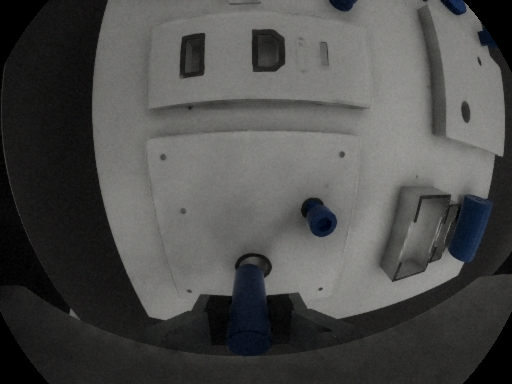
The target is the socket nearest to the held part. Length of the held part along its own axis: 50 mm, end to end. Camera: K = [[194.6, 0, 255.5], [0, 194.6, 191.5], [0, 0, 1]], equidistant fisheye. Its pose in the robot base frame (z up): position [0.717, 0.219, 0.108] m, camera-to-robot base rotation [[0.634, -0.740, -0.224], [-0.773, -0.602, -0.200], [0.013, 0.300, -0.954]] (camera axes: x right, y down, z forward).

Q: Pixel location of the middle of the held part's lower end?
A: (249, 275)

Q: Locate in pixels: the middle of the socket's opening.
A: (253, 268)

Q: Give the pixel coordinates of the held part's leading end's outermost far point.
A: (249, 287)

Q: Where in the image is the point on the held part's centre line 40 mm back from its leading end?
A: (249, 326)

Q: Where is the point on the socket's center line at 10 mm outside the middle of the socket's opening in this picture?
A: (253, 279)

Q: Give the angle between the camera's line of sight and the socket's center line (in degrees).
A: 40°

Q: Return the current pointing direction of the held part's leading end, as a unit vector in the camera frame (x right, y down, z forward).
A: [-0.03, -0.12, 0.99]

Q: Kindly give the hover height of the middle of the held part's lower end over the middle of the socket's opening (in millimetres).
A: 8.2 mm

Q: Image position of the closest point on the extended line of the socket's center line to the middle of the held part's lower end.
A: (253, 277)

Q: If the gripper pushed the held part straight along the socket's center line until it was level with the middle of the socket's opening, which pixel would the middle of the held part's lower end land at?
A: (249, 266)

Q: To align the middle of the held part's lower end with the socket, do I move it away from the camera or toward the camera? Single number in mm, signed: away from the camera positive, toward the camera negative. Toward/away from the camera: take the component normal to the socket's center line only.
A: 1.0

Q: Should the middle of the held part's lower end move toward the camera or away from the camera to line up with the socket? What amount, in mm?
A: Away, 1.0 mm

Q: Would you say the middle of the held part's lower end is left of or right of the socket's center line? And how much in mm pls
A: Left, 2.5 mm

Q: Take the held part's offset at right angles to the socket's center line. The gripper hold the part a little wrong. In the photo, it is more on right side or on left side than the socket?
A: Left side

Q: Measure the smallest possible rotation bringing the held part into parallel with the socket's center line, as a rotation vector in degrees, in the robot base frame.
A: [6, -9, 0]

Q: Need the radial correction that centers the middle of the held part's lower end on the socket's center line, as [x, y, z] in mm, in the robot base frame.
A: [0.8, -2.6, 0.0]

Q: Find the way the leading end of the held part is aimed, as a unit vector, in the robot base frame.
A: [-0.15, -0.10, -0.98]

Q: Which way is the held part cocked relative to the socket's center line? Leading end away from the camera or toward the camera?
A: Away

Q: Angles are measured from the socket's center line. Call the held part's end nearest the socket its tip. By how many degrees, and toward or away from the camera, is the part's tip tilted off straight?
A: 11 degrees, away from the camera.
